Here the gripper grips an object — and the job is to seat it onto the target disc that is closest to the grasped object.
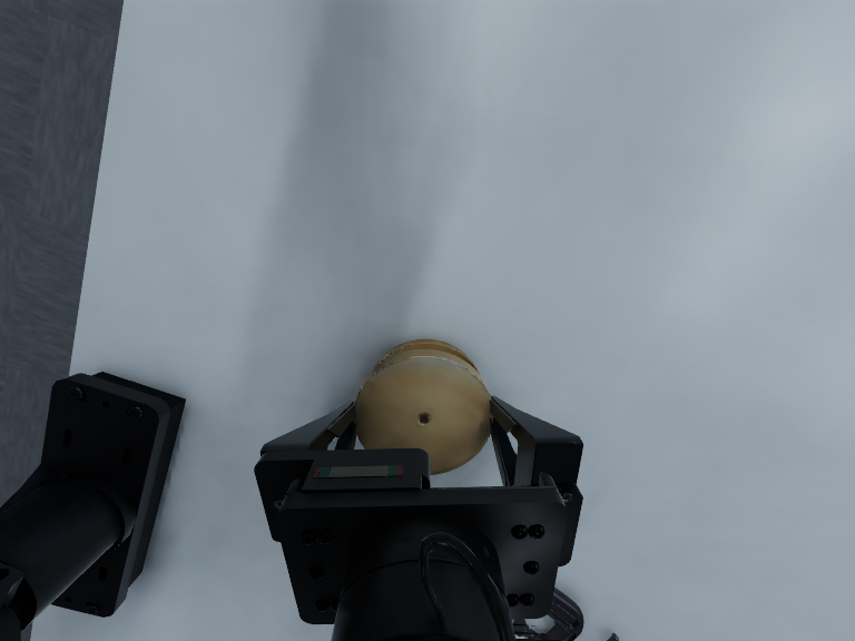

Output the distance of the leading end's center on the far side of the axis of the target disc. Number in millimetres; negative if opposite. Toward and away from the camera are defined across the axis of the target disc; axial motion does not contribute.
-4.6

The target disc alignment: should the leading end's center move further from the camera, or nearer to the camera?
further

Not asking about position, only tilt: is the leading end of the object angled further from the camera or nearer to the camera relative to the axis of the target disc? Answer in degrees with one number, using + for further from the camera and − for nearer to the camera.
-6

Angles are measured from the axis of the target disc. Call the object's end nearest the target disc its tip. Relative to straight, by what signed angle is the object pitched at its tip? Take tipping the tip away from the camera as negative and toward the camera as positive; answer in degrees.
+6°

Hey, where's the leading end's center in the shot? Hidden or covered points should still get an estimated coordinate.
(423, 410)

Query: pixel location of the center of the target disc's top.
(425, 401)

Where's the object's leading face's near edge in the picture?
(422, 348)

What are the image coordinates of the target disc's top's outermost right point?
(486, 399)

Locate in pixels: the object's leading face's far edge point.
(425, 464)

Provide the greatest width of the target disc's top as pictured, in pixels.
121

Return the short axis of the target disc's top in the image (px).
111

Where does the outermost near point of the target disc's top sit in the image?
(424, 342)

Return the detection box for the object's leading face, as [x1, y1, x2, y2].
[357, 348, 490, 464]

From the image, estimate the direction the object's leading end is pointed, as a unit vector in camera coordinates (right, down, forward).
[-0.02, -0.32, 0.95]

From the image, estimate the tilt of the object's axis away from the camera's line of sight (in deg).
34

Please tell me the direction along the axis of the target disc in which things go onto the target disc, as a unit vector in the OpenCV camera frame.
[-0.02, -0.22, 0.97]

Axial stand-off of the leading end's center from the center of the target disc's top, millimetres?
21.5 mm

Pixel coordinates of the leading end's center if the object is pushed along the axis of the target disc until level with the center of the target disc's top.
(423, 395)
